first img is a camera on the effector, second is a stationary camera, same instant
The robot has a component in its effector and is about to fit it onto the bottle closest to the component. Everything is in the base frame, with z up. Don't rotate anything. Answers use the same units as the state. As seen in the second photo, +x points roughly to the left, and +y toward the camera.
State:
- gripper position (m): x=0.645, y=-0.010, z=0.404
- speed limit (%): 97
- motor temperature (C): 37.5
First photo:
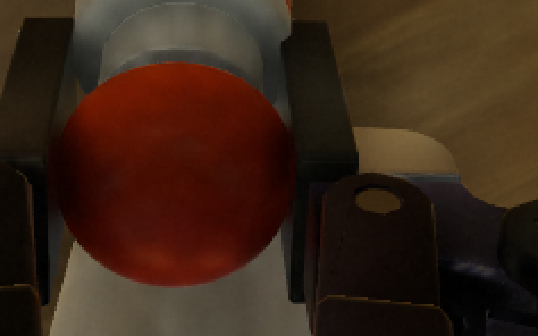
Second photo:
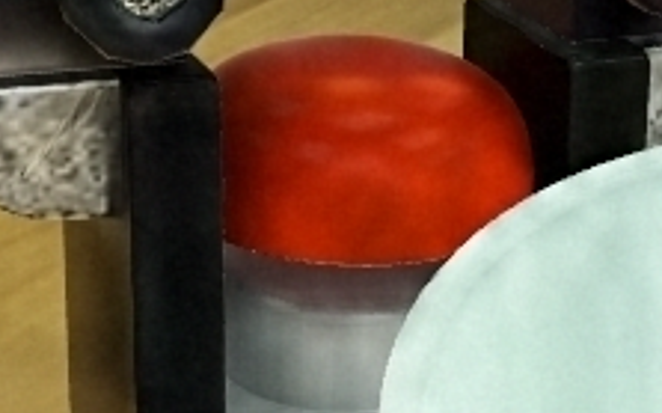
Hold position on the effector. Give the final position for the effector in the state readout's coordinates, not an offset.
x=0.645, y=-0.010, z=0.404
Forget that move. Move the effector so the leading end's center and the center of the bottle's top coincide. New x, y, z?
x=0.646, y=-0.012, z=0.398
